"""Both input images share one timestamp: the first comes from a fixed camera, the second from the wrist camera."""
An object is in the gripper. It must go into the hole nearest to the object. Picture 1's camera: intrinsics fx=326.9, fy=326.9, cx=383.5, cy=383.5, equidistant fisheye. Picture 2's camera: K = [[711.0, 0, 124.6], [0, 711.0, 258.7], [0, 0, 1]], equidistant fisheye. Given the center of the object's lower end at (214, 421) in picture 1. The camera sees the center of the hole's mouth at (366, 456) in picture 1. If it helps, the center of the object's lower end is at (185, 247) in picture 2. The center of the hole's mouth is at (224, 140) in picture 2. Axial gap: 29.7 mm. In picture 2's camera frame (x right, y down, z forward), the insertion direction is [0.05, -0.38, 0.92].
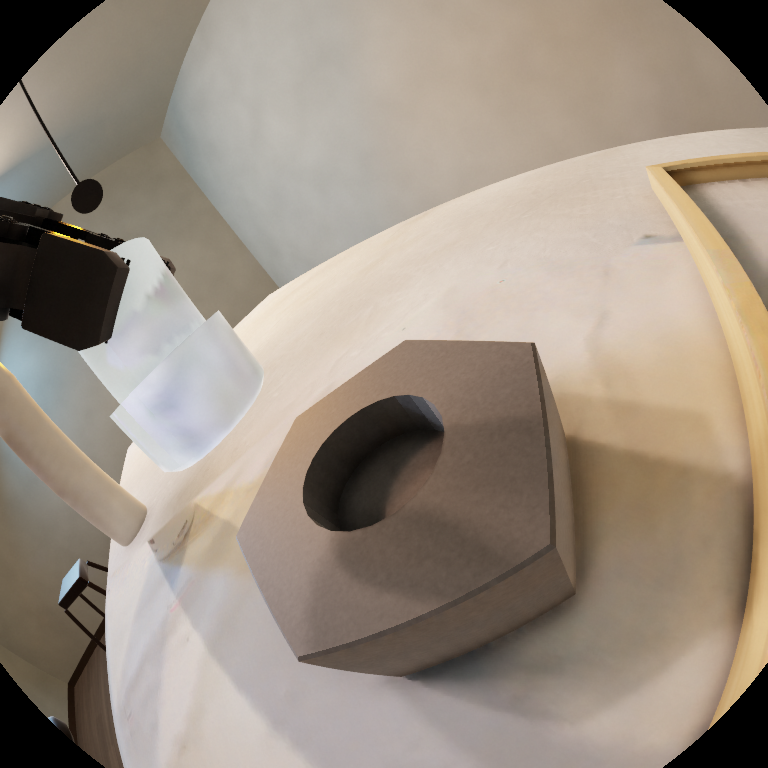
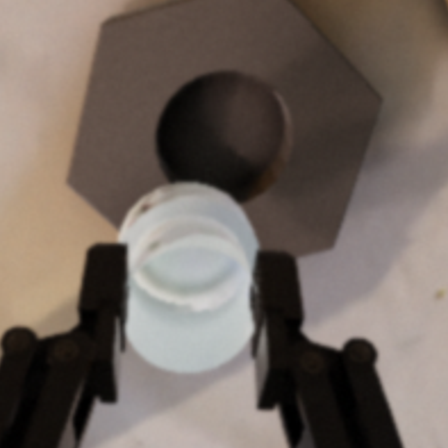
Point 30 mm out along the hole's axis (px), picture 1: (284, 372)
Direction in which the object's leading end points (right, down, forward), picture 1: [0.51, 0.73, 0.47]
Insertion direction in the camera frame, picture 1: [0.54, 0.69, 0.48]
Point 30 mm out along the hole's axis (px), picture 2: (233, 165)
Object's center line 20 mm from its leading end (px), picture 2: (186, 273)
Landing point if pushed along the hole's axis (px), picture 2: (182, 212)
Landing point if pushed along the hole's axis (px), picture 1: (291, 487)

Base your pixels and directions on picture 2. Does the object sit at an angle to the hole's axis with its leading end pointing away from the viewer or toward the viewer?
Away

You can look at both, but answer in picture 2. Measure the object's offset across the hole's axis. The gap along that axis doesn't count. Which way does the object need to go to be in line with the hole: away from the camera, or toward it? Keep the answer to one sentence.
It needs to go toward the camera.

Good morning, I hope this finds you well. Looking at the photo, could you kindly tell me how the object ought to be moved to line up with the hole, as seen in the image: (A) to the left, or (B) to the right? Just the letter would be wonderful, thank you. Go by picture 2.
B

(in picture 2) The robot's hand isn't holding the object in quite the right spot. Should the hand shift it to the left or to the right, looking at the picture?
It should shift it to the right.

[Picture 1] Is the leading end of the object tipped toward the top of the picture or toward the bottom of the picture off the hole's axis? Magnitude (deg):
Down, 3°

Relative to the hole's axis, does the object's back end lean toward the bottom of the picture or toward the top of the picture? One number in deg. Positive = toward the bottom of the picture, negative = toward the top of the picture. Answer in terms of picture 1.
-3
